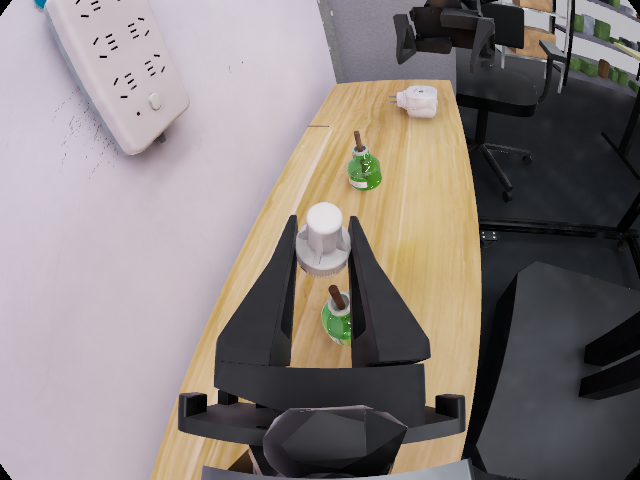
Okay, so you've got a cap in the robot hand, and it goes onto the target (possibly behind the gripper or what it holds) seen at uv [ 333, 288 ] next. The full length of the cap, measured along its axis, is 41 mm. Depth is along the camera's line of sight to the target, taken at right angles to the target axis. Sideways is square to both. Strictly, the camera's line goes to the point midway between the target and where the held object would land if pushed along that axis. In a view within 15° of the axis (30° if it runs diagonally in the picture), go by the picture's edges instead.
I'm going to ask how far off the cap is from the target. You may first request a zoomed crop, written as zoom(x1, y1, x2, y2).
zoom(260, 190, 390, 320)
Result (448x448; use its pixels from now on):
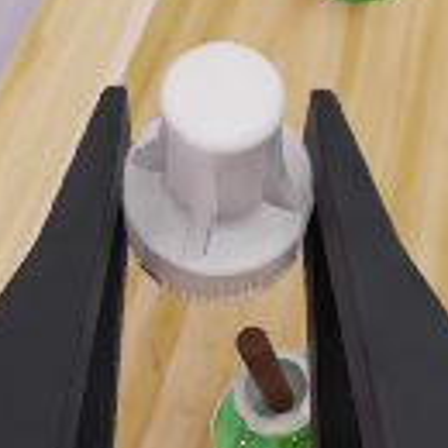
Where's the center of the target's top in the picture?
[251, 340]
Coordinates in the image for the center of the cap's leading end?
[216, 214]
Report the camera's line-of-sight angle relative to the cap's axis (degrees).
21 degrees
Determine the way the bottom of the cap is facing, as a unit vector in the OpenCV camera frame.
[-0.01, 0.40, 0.92]
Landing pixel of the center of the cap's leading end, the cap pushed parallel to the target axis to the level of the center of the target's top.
[280, 358]
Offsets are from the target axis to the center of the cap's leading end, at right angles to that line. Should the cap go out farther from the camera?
Yes
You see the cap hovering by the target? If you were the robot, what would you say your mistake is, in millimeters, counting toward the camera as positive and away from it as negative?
+7 mm
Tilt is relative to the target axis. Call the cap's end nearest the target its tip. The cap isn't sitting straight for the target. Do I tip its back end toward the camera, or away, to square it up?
Away
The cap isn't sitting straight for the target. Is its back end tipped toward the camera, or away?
Toward
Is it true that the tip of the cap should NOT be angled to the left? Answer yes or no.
yes
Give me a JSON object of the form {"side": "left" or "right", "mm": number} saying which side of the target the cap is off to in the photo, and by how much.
{"side": "right", "mm": 4}
